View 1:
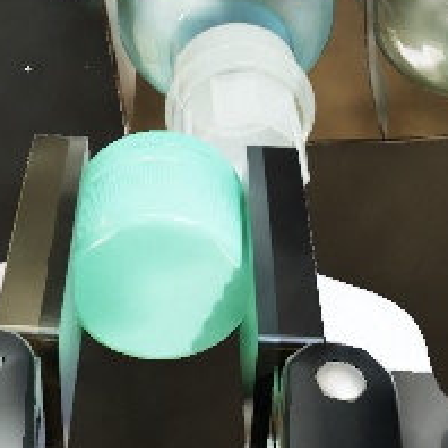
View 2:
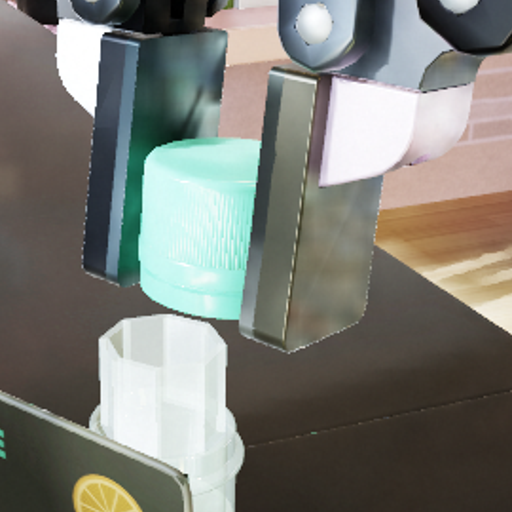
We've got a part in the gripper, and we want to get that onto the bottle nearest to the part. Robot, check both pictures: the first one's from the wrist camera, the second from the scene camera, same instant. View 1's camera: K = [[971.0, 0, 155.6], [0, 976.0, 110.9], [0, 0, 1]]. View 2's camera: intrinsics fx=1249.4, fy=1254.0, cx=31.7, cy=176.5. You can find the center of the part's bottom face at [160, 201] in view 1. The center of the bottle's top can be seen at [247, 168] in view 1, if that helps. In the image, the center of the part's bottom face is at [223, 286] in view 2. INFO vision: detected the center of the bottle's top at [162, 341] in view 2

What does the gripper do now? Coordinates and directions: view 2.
Swing the part's back end 2° left and 3° to the near side, pivoting on its leading end. Shift the part 9.3 mm left and 11.0 mm to the far side. Then guide it straight on.
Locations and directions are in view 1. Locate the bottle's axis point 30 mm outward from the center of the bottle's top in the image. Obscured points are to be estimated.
[265, 284]
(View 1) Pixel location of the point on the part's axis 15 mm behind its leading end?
[159, 269]
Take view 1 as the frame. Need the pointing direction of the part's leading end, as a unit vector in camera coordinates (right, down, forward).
[0.01, -0.52, 0.86]
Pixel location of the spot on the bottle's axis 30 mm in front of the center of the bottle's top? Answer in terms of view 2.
[161, 164]
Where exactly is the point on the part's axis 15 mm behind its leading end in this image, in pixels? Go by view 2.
[229, 189]
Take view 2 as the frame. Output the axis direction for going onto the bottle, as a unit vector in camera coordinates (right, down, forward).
[0.04, 0.94, 0.34]
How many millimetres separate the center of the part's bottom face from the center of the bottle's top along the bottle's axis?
14.9 mm
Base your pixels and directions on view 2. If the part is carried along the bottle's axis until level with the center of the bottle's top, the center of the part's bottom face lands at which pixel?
[222, 376]
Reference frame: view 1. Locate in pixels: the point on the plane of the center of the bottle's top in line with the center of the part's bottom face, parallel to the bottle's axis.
[160, 150]
